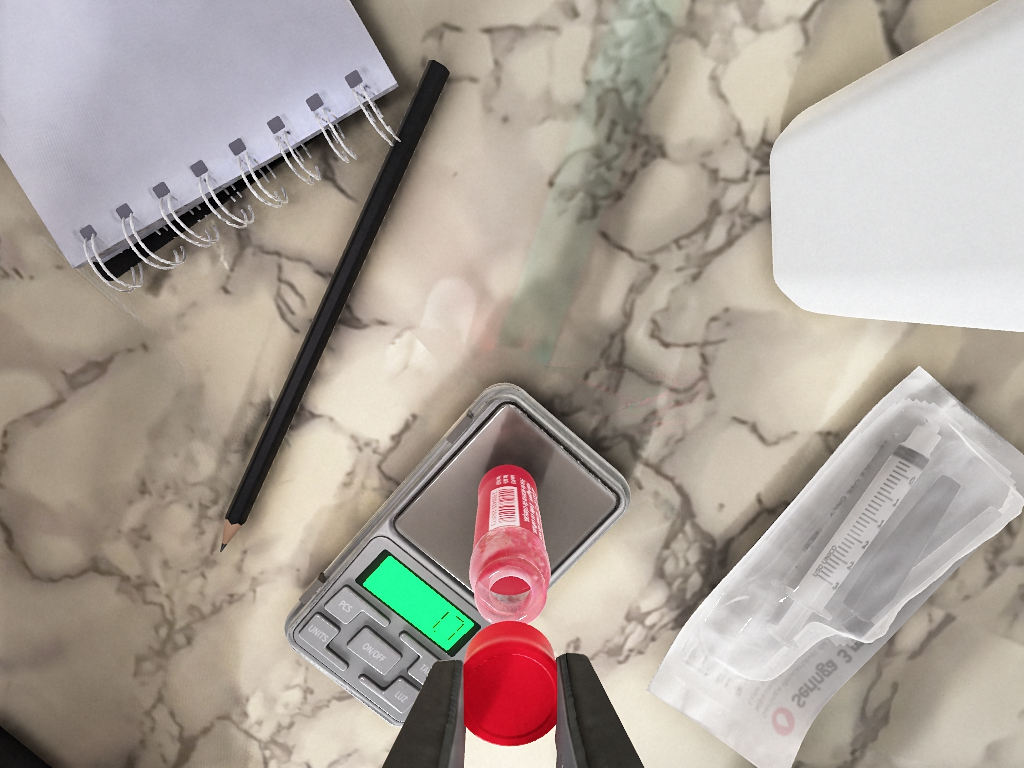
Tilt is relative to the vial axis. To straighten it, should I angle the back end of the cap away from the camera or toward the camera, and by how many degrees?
Away from the camera, 3.5 degrees
